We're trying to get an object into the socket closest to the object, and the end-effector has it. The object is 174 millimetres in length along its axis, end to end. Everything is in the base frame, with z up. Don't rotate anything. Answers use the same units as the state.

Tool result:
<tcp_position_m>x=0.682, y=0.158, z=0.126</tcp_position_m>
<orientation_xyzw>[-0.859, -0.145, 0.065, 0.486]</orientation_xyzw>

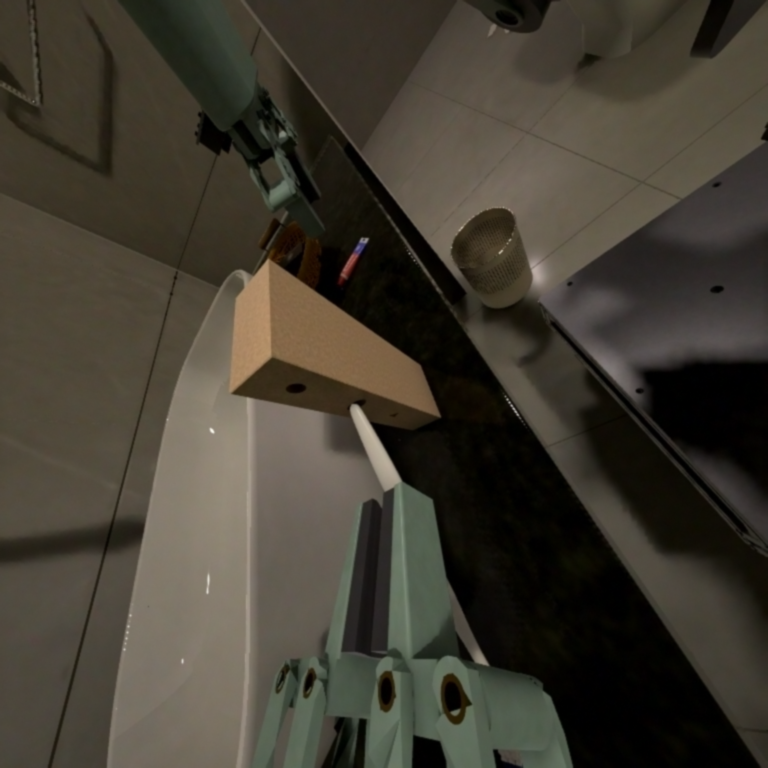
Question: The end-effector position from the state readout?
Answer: x=0.682, y=0.158, z=0.126

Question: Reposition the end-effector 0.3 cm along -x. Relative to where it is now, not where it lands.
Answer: x=-0.003, y=0.000, z=0.000
